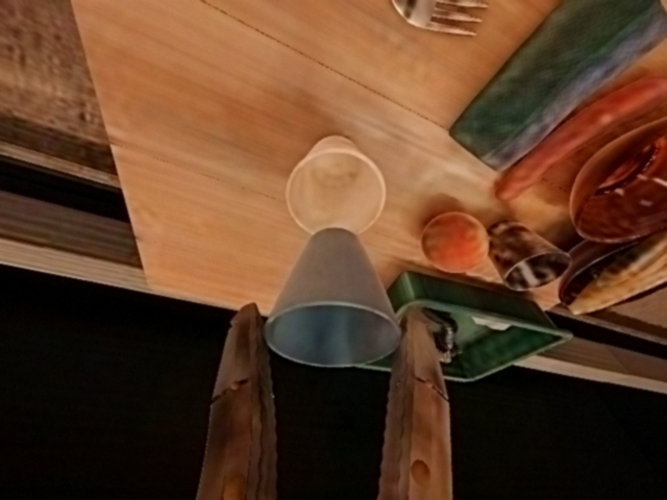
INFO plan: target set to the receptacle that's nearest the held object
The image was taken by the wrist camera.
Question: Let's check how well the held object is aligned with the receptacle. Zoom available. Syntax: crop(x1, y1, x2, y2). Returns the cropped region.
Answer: crop(180, 90, 470, 380)
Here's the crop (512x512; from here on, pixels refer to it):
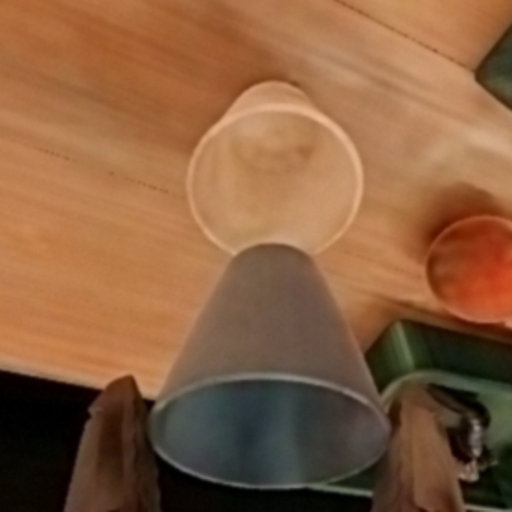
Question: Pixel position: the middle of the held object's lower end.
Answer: (272, 280)
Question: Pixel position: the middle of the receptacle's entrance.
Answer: (274, 196)
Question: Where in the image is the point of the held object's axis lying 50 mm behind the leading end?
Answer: (270, 364)
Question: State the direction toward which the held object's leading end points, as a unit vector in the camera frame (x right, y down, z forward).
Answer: [0.02, -0.68, 0.74]
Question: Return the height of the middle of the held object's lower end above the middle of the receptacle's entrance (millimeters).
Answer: 32.5 mm
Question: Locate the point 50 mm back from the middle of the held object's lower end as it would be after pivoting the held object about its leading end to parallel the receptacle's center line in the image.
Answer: (272, 363)
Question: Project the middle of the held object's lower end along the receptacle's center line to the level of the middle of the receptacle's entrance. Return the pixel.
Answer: (272, 241)
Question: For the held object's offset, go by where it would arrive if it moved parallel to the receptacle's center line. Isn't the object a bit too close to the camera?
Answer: No
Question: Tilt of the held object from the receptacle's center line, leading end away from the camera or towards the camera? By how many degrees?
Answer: 0°
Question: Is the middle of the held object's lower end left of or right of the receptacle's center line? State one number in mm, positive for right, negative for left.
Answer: -1.3
